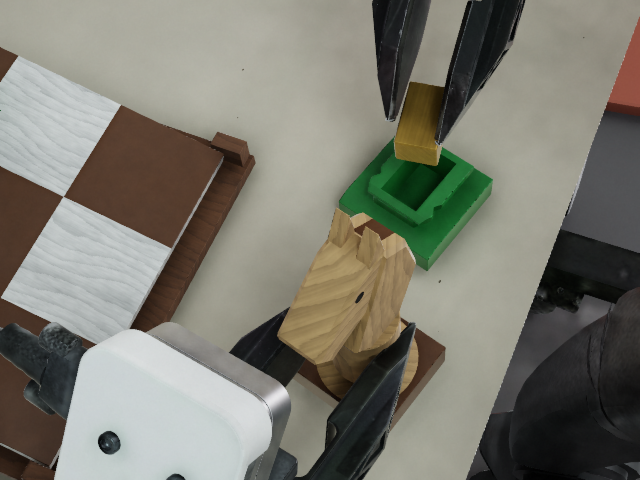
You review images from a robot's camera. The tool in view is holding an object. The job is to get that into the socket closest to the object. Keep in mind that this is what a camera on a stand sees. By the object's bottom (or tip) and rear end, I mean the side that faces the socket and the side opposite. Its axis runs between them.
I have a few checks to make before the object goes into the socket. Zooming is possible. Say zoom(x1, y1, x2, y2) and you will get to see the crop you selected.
zoom(350, 80, 510, 240)
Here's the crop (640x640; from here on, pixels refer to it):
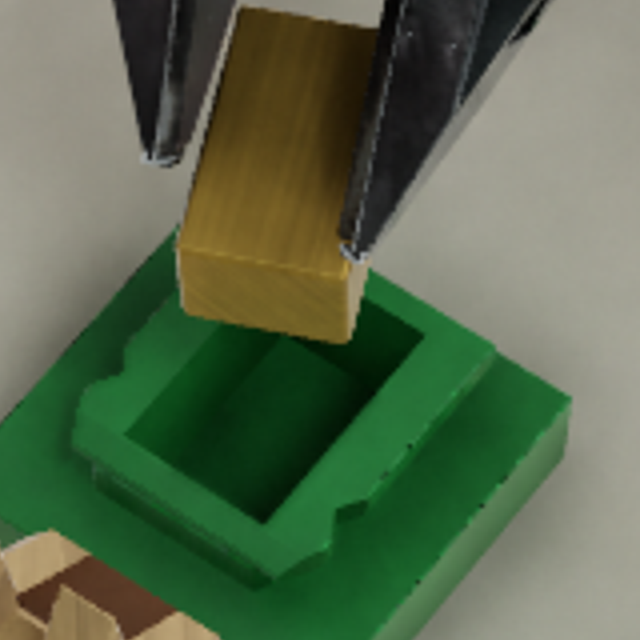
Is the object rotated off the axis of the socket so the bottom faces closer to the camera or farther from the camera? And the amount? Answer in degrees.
7° farther
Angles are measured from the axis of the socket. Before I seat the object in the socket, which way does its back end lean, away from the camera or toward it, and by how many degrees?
Toward the camera, by 7 degrees.
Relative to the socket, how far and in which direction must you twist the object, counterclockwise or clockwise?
Twist it 23° clockwise.
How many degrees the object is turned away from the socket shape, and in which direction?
23° counterclockwise
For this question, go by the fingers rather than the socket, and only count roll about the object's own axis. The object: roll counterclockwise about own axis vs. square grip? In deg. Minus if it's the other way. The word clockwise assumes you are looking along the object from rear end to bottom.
8
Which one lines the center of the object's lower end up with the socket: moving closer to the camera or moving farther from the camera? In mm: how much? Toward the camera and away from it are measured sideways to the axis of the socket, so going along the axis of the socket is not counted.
0.5 mm farther
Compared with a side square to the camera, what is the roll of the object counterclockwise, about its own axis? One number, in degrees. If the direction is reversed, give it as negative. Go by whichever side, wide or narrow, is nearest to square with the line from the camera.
-16
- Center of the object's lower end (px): (296, 209)
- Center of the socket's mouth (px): (275, 385)
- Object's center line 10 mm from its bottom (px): (293, 160)
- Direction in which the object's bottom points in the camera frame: [0.12, 0.35, 0.93]
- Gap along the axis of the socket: 32.4 mm
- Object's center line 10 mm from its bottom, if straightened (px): (297, 148)
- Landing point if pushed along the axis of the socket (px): (291, 389)
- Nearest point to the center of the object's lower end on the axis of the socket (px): (278, 204)
